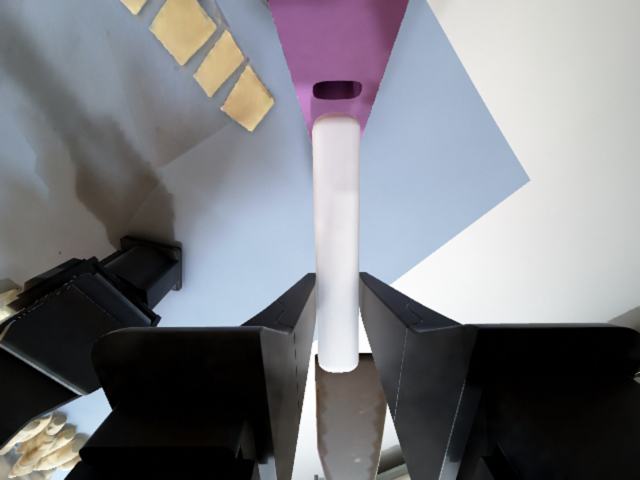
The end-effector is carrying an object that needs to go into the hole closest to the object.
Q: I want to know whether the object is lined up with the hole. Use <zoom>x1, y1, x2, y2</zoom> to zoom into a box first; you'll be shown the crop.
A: <zoom>150, 0, 450, 300</zoom>
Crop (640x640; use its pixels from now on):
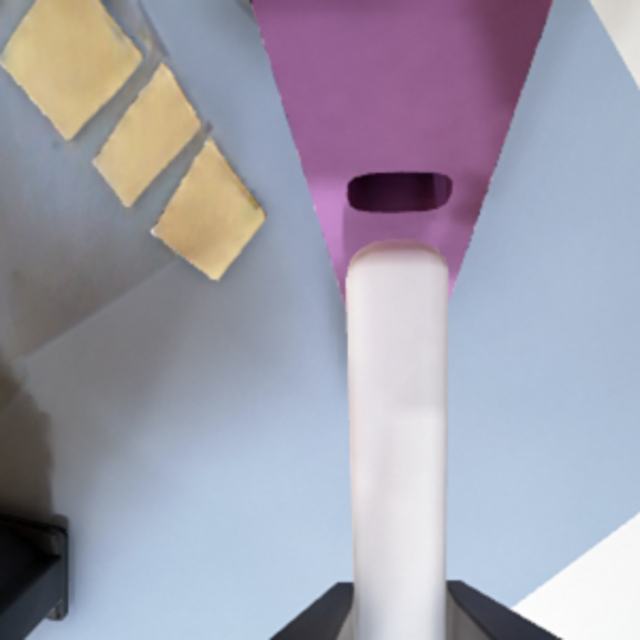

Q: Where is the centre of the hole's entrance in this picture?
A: [398, 193]

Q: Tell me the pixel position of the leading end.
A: [396, 242]

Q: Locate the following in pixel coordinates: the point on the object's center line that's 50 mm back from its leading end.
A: [398, 496]

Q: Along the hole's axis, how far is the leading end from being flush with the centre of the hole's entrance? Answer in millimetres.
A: 11 mm

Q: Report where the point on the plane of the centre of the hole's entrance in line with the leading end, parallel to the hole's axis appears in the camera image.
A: [396, 182]

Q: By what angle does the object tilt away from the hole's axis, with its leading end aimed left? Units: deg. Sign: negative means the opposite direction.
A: 0

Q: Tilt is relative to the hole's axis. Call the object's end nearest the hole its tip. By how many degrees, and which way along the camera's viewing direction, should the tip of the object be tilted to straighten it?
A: 3° away from the camera

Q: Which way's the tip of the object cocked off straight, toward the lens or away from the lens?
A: Toward

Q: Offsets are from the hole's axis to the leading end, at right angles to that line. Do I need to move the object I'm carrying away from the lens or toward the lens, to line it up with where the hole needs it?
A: I need to move it away from the lens.
